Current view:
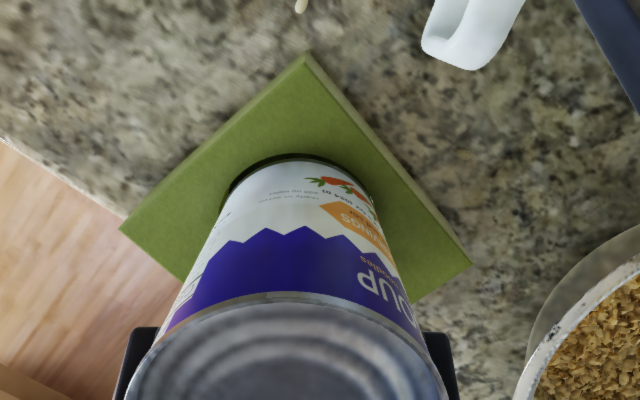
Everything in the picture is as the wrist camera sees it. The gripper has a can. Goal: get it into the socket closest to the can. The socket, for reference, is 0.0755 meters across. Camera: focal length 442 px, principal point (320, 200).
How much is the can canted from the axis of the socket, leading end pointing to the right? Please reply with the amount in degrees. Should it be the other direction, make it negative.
0
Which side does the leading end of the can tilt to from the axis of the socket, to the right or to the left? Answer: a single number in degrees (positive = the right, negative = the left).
0
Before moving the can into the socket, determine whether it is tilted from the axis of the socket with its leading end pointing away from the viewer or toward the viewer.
Away
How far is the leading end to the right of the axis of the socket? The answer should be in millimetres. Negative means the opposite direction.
1
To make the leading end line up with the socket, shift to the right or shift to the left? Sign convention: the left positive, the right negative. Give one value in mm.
1
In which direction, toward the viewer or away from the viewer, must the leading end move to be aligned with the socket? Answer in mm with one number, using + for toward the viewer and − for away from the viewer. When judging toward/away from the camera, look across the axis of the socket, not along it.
1
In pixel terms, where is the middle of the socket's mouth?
(297, 229)
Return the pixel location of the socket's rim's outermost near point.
(302, 153)
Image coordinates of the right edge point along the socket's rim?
(376, 234)
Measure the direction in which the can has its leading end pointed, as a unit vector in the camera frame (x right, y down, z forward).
[-0.02, -0.34, 0.94]
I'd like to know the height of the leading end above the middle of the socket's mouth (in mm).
5
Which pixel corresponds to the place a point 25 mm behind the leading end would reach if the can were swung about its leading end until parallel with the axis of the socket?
(297, 265)
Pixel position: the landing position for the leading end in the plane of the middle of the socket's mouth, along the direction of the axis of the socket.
(299, 230)
